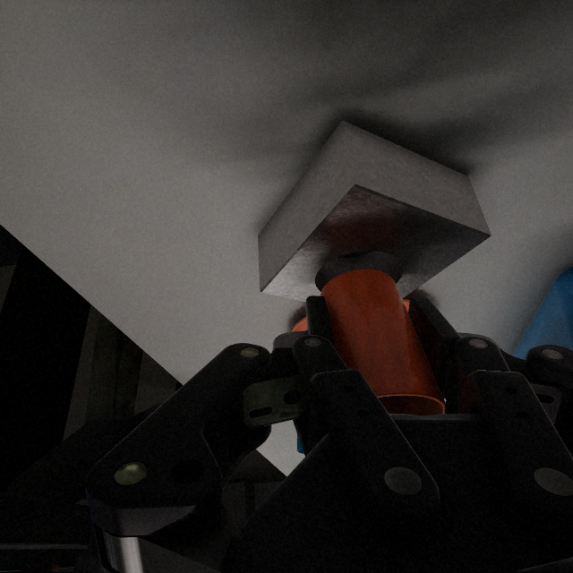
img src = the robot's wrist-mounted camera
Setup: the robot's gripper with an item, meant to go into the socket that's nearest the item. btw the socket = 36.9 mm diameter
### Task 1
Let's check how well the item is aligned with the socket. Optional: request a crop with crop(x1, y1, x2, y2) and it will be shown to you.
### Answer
crop(210, 220, 450, 460)
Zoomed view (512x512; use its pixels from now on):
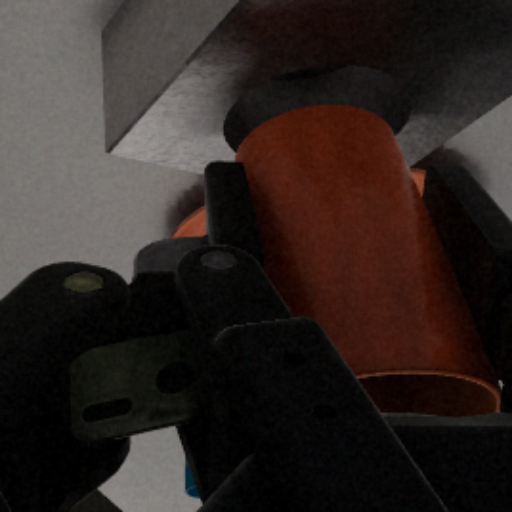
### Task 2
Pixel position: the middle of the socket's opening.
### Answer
[316, 121]
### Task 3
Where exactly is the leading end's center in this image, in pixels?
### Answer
[313, 153]
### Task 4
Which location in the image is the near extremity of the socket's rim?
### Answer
[307, 67]
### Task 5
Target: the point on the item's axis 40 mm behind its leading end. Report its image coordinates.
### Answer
[354, 350]
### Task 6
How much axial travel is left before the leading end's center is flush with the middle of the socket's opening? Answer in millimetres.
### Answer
9.0 mm
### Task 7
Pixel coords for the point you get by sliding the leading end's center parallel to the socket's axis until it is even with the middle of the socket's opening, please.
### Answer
[306, 114]
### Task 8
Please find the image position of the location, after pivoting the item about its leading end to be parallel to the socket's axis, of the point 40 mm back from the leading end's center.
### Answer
[349, 359]
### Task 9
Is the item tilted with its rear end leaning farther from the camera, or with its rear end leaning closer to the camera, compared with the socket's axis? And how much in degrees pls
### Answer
closer, 5.7°
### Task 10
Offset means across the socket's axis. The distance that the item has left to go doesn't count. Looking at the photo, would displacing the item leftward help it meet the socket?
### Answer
No
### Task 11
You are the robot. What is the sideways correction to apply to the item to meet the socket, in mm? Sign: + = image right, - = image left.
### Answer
+1.7 mm
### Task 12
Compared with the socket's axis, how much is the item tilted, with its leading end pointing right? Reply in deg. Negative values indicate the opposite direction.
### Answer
-1.5
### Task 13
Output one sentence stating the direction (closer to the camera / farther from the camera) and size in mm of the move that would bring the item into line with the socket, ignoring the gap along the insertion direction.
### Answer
Move it 3.2 mm farther from the camera.
